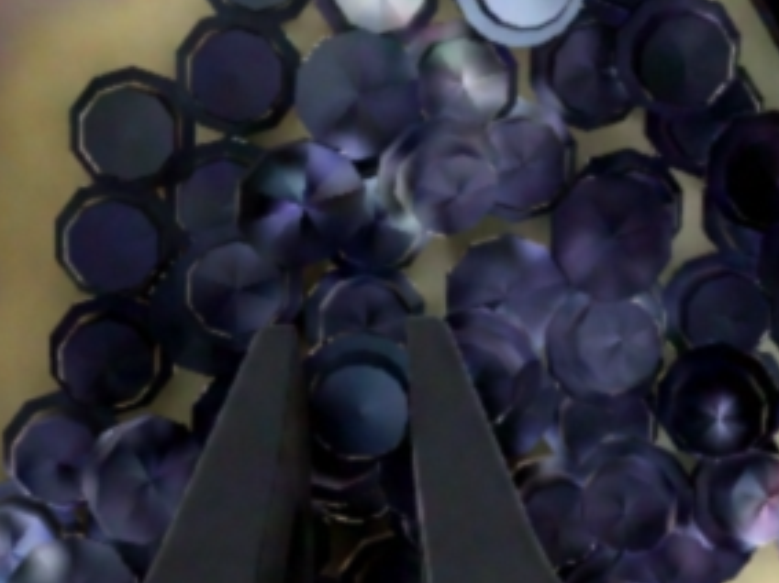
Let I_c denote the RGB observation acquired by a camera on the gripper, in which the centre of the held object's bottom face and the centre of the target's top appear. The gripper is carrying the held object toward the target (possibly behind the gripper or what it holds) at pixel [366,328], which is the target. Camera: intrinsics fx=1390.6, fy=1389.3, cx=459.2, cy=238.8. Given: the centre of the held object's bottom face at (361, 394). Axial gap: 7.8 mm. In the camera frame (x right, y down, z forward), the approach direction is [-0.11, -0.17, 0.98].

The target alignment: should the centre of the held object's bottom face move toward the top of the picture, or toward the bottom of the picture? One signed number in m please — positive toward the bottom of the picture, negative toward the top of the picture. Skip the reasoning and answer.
-0.0047
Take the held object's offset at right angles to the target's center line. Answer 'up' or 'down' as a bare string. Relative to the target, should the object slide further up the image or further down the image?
up
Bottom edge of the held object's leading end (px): (361, 458)
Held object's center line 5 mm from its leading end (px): (360, 411)
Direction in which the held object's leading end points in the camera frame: [-0.05, -0.22, 0.97]
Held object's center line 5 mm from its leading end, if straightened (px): (363, 409)
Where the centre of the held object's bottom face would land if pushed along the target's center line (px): (358, 373)
